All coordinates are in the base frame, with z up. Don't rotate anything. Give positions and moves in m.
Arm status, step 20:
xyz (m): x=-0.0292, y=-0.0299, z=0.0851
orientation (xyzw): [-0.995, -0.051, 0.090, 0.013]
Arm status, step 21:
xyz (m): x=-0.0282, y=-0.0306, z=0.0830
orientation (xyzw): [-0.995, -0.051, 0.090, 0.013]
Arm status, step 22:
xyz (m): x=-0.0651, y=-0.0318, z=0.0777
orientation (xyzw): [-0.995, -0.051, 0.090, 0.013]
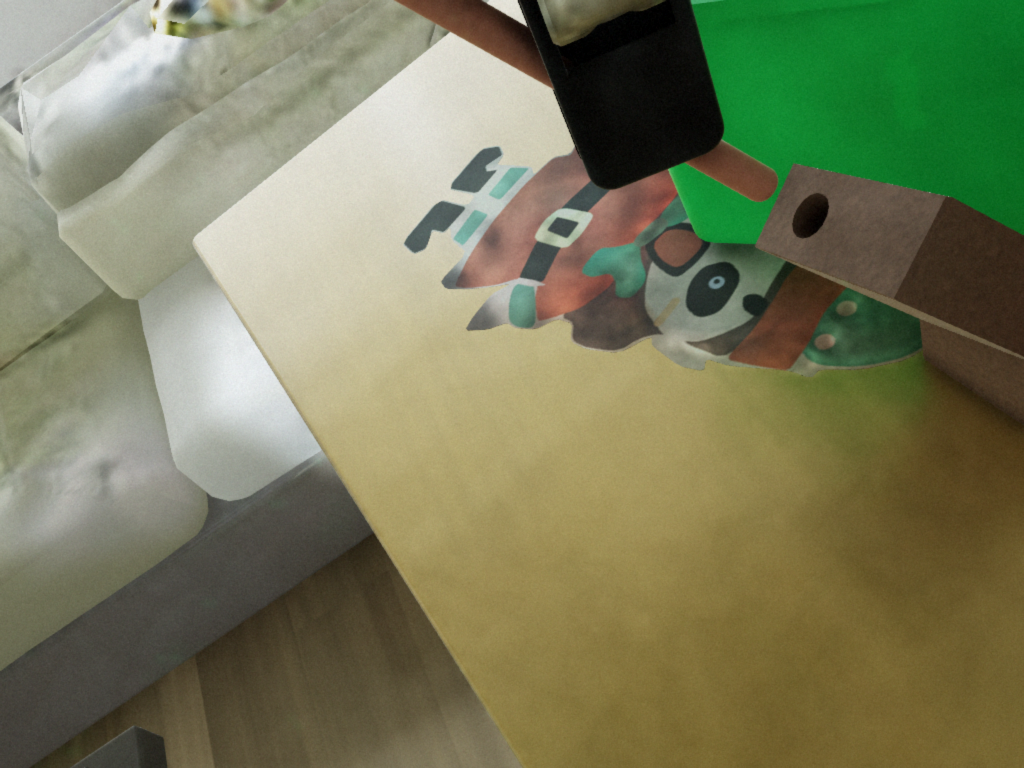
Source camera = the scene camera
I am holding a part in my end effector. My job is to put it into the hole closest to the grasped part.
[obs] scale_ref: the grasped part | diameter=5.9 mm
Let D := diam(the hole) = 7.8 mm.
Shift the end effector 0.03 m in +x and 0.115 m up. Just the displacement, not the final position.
x=0.0300, y=0.0000, z=0.1150

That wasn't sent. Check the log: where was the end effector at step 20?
x=-0.0292, y=-0.0299, z=0.0851
